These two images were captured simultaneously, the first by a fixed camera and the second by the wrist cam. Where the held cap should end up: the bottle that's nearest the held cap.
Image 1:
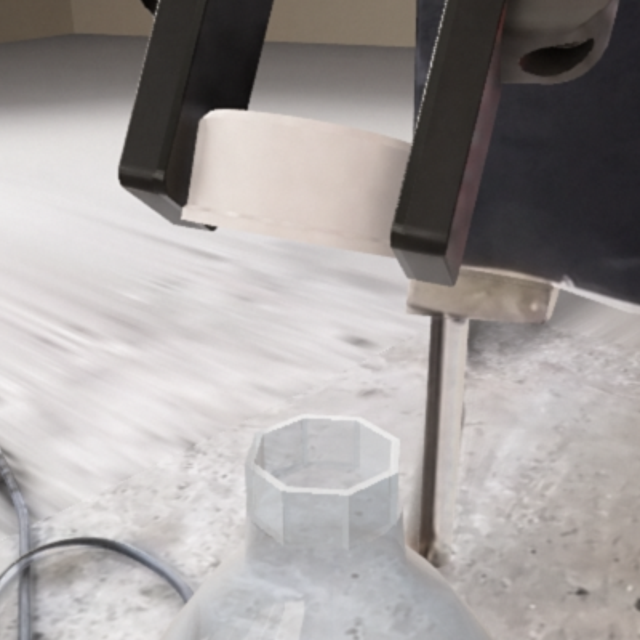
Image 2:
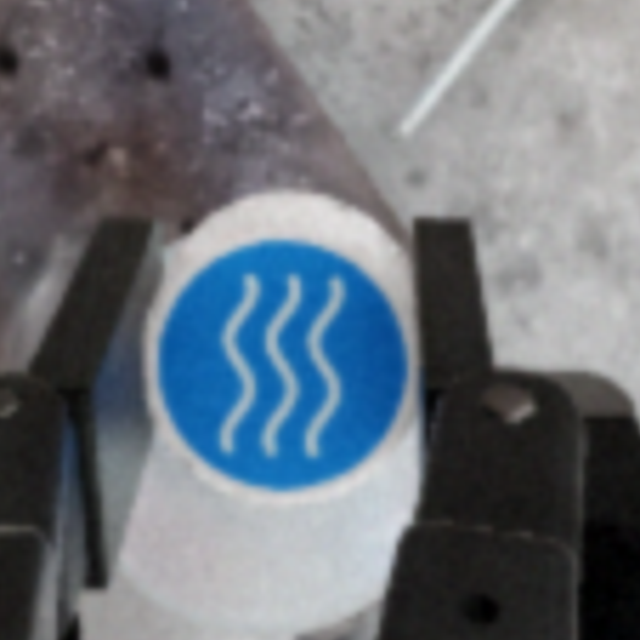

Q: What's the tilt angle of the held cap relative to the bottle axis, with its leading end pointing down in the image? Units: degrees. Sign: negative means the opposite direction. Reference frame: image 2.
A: -19
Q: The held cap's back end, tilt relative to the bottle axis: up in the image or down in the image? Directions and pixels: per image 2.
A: Down
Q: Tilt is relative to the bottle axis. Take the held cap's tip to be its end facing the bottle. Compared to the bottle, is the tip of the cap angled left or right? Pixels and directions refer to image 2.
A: Right.
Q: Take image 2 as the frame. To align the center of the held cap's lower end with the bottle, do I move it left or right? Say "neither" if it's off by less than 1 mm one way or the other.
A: neither
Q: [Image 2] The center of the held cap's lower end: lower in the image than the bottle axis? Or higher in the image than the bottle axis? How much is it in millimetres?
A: Higher, 9.1 mm
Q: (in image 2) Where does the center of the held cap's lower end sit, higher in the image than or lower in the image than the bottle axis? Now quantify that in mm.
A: Higher, 9.1 mm
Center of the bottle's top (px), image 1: [323, 451]
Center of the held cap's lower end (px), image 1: [298, 239]
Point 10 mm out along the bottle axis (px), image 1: [323, 396]
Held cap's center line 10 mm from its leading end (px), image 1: [311, 164]
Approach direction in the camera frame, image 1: [0.02, 0.89, 0.45]
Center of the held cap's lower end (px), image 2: [289, 328]
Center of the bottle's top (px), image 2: [277, 414]
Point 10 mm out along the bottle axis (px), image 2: [278, 413]
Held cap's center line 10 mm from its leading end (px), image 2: [283, 354]
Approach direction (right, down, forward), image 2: [-0.05, 0.32, 0.95]
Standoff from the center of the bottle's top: 38.3 mm
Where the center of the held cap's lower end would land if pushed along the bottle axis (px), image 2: [281, 346]
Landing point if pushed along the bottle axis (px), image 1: [302, 480]
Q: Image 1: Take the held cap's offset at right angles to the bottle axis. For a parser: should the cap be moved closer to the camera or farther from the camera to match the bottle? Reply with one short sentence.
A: It should be moved farther from the camera.
